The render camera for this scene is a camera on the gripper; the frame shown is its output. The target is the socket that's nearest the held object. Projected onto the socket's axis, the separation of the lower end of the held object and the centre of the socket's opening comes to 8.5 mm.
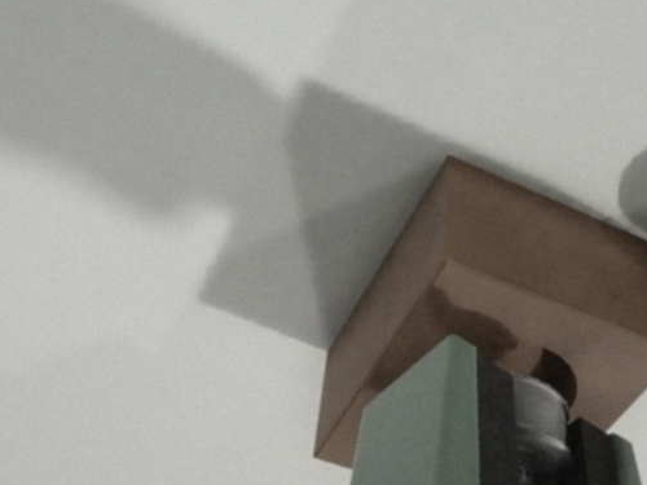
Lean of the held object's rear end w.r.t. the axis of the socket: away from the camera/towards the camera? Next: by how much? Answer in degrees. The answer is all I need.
0.1 degrees towards
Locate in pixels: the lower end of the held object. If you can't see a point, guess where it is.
[501, 415]
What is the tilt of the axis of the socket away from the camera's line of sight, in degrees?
48.2
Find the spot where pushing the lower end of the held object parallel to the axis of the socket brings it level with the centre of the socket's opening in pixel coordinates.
[500, 377]
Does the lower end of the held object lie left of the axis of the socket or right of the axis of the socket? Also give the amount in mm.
0.8 mm left
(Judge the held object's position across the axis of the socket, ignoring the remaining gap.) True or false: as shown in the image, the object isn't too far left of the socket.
False
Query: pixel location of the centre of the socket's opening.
[505, 391]
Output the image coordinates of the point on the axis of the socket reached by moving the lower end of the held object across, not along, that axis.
[506, 429]
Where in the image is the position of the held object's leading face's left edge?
[433, 417]
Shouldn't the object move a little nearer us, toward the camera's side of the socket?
No
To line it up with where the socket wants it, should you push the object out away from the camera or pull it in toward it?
Push out
